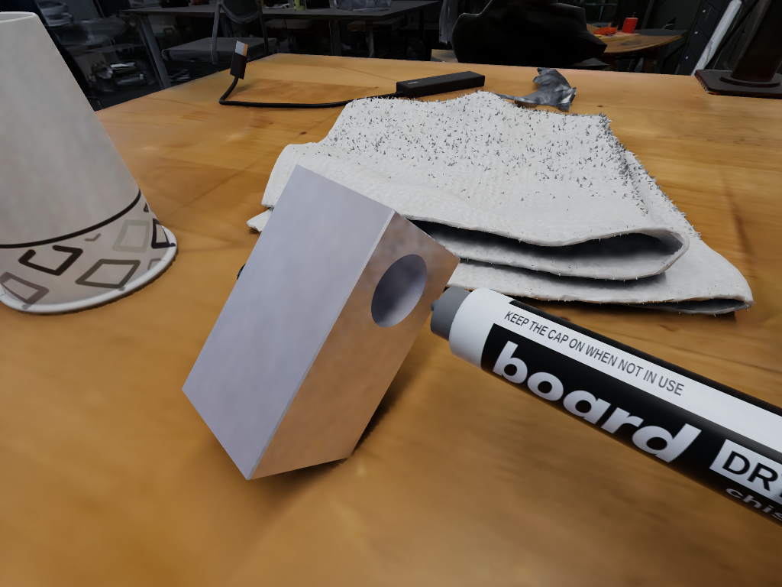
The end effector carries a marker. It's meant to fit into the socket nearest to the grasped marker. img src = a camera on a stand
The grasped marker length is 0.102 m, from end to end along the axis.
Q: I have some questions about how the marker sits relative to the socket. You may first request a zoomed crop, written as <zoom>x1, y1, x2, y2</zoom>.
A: <zoom>190, 100, 670, 580</zoom>
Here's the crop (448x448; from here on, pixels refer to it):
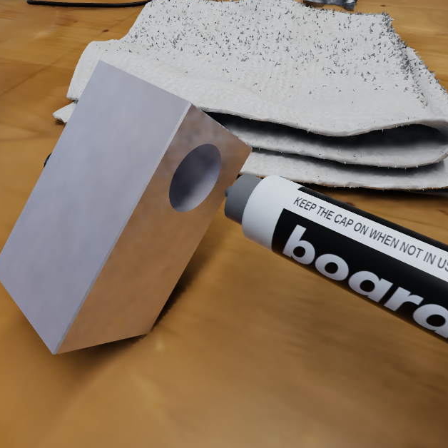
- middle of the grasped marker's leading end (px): [226, 190]
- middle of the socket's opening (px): [196, 178]
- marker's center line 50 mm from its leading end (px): [426, 283]
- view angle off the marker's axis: 64°
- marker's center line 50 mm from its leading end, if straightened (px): [414, 304]
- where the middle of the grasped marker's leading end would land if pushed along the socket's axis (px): [218, 186]
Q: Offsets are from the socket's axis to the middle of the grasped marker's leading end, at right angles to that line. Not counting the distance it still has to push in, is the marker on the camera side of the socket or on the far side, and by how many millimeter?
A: On the far side, 11.9 mm.
